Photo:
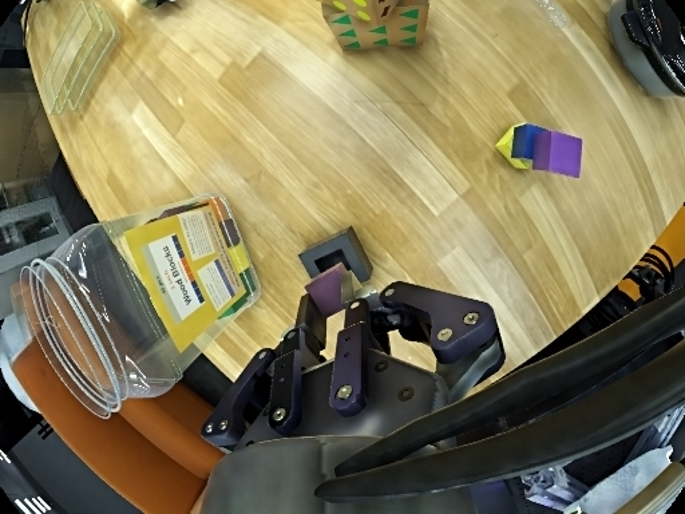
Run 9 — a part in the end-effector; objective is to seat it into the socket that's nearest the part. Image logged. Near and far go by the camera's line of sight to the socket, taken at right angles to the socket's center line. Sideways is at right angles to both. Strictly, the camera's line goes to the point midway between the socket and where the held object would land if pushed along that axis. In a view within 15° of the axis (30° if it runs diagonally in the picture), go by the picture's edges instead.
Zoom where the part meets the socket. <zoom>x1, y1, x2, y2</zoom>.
<zoom>280, 210, 420, 350</zoom>
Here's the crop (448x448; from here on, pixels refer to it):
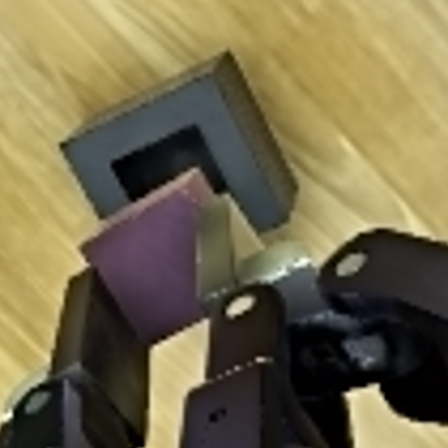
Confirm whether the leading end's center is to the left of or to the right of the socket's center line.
Right
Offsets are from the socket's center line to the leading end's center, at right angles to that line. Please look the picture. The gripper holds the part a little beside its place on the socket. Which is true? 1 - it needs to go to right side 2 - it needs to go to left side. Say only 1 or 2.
2
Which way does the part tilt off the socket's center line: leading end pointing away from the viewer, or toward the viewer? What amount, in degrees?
Away, 12°
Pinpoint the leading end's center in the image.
(178, 241)
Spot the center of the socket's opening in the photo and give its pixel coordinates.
(174, 187)
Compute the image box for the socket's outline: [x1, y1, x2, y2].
[109, 123, 241, 247]
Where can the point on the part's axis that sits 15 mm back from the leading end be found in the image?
(169, 258)
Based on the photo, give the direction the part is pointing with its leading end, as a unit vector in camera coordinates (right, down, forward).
[0.10, -0.14, 0.99]
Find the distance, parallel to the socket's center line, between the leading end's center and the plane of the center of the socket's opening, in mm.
Hard to tell at this size: probably 28 to 53 mm. A closer look would settle it.
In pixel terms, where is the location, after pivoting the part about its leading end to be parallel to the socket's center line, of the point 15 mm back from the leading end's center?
(162, 270)
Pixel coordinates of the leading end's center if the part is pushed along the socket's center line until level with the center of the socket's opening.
(206, 190)
